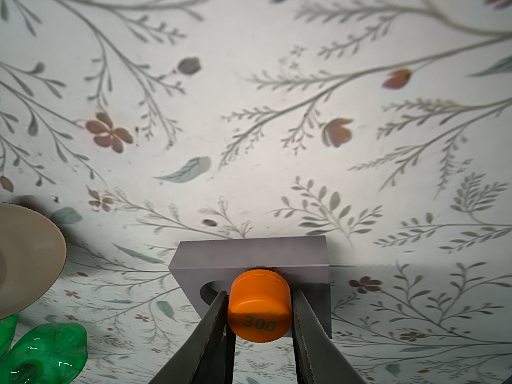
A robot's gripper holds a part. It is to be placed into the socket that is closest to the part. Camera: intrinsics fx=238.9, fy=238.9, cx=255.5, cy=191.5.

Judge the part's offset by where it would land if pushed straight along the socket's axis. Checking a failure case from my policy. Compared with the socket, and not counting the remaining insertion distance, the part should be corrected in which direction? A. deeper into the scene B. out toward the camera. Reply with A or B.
A

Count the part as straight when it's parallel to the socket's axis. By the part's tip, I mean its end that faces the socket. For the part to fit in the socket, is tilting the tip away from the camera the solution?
No

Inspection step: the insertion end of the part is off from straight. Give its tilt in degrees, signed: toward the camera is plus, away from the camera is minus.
-14.1°

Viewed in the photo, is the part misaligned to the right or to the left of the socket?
Right

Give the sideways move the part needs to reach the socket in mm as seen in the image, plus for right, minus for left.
-16.2 mm

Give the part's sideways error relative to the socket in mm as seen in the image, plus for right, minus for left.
+16.2 mm

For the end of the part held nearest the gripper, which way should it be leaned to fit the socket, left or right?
left

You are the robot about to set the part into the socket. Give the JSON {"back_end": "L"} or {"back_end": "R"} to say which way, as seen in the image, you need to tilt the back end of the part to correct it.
{"back_end": "L"}
